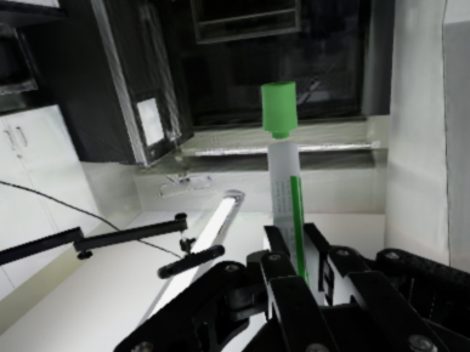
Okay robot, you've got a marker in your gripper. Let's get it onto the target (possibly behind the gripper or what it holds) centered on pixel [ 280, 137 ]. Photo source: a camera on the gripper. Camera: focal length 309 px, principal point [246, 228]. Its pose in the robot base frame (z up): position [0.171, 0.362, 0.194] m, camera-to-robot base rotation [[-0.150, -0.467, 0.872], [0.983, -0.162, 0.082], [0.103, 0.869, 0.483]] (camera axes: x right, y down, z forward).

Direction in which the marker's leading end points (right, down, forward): [-0.07, -1.00, 0.06]
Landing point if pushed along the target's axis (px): [281, 137]

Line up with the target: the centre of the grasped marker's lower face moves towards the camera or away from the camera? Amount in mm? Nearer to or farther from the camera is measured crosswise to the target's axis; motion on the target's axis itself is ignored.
Hard to tell from this view: somewhere between 9.0 mm towards and 4.0 mm away. A closer look or another angle would help.
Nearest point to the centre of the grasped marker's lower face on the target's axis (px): [281, 146]

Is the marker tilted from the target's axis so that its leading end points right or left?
Left

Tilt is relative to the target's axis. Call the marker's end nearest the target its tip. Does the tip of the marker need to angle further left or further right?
Further right

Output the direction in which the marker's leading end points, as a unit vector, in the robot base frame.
[0.53, 0.10, -0.84]
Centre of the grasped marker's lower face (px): [282, 146]

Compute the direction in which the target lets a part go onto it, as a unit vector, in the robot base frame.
[0.00, 0.00, -1.00]

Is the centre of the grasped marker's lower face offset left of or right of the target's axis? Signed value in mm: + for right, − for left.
0.7

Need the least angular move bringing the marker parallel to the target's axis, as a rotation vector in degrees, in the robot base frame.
[-6, 32, 0]
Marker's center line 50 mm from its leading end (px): [289, 235]

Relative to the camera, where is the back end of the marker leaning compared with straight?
Toward the camera
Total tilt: 33 degrees
